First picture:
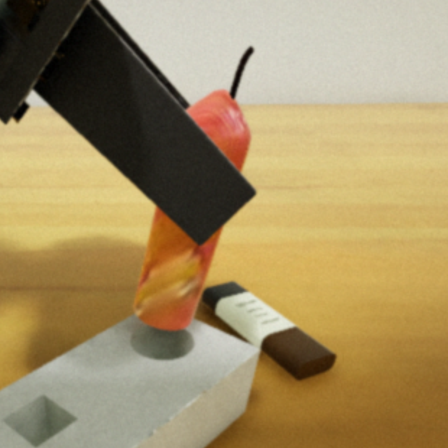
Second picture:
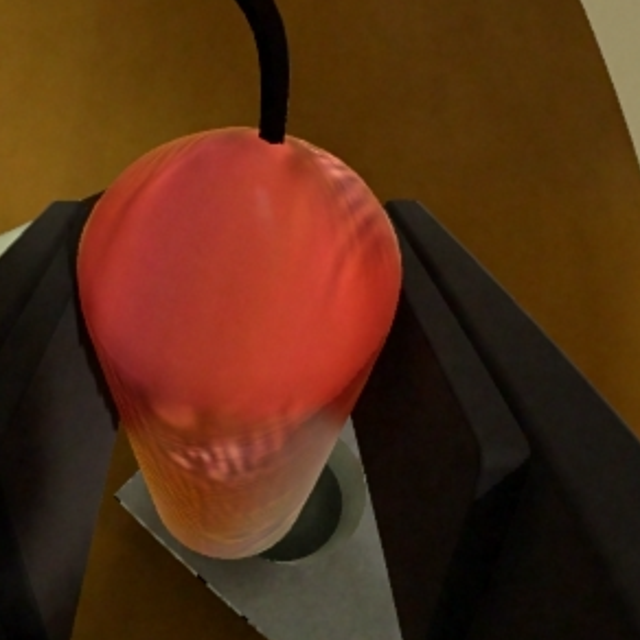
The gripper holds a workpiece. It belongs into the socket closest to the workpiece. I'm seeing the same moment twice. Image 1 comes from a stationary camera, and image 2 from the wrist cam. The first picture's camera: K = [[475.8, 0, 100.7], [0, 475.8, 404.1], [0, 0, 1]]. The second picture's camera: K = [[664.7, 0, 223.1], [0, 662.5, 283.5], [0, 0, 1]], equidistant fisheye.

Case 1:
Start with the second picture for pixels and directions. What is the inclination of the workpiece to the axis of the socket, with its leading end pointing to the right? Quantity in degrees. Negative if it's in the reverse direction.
-1
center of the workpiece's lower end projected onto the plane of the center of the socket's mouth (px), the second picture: [228, 489]
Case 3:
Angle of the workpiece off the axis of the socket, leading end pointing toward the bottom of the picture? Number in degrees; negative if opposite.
10
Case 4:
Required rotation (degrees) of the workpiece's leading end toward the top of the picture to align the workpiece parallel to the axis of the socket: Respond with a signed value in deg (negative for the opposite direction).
10
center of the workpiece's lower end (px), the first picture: [162, 313]
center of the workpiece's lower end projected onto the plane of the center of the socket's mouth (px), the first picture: [161, 325]
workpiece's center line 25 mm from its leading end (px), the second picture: [229, 440]
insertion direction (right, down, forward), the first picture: [0.02, 0.74, 0.67]
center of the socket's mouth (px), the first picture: [162, 340]
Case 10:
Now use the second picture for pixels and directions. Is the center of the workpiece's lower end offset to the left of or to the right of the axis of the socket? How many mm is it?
11.9 mm left
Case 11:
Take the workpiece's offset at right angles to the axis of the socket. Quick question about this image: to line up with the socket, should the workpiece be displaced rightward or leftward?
It should be displaced rightward.
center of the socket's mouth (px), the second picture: [293, 492]
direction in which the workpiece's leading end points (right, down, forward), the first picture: [-0.15, 0.72, 0.67]
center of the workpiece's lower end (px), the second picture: [228, 486]
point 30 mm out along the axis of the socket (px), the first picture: [167, 274]
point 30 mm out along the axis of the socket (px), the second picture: [313, 474]
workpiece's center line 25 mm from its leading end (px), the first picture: [178, 259]
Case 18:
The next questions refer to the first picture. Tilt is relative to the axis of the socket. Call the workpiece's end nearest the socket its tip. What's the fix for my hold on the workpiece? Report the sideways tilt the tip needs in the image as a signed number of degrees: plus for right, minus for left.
10°
